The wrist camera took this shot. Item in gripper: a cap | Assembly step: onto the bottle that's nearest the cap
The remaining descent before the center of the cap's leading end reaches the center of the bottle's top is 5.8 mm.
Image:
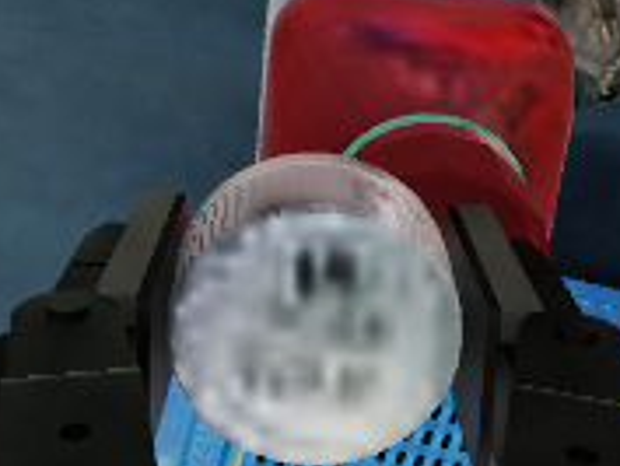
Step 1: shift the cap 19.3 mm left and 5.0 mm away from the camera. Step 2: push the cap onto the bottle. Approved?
Not yet. That move goes the wrong way. Tilt the cap's rear end 4 deg away from the camera, pivoting on its leading end. Shift the cap 19.3 mm right and 5.0 mm away from the camera. Then push it straight on.
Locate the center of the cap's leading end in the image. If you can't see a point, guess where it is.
(312, 279)
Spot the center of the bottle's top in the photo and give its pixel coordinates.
(441, 269)
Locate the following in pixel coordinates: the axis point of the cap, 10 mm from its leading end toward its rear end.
(313, 316)
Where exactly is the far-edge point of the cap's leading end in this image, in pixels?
(331, 396)
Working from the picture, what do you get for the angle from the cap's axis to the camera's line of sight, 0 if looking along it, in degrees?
29
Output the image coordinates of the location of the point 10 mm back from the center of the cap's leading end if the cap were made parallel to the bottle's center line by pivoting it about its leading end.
(313, 320)
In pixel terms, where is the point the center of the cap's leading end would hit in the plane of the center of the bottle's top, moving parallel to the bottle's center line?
(311, 258)
